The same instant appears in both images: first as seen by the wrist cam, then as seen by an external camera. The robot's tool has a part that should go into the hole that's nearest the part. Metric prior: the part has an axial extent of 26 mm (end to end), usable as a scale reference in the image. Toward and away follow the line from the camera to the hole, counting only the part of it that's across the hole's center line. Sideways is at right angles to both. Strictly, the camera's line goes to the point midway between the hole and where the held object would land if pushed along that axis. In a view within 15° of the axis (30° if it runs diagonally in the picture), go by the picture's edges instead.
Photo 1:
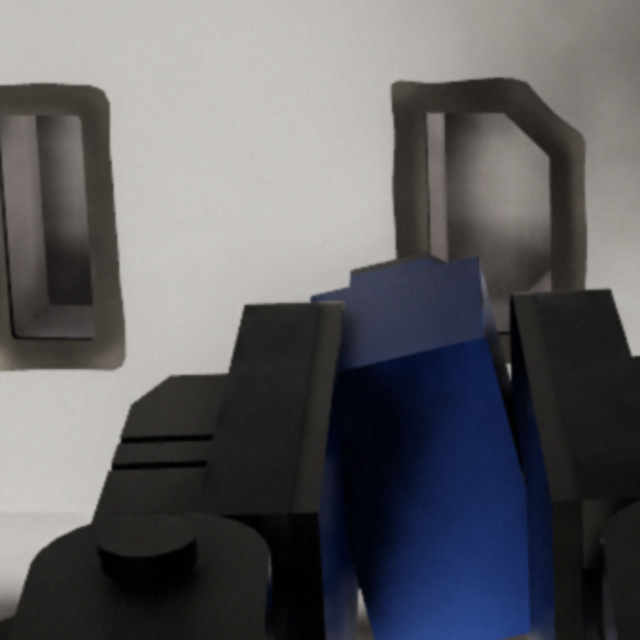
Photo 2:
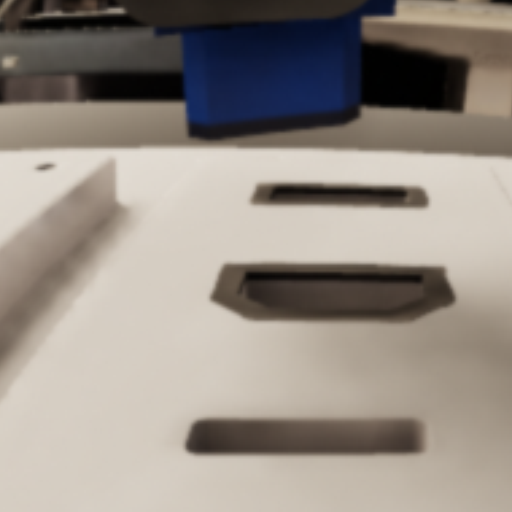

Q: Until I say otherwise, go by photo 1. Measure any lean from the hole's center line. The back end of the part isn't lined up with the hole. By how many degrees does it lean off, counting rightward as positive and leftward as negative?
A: +9°

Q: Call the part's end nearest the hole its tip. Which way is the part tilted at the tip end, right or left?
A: Left

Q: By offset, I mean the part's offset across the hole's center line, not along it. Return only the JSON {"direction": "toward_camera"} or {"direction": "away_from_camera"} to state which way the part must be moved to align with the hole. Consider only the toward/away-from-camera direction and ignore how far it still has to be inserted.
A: {"direction": "toward_camera"}

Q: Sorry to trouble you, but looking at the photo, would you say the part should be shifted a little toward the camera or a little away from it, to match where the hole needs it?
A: toward

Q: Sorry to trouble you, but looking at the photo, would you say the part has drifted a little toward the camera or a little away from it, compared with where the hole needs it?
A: away
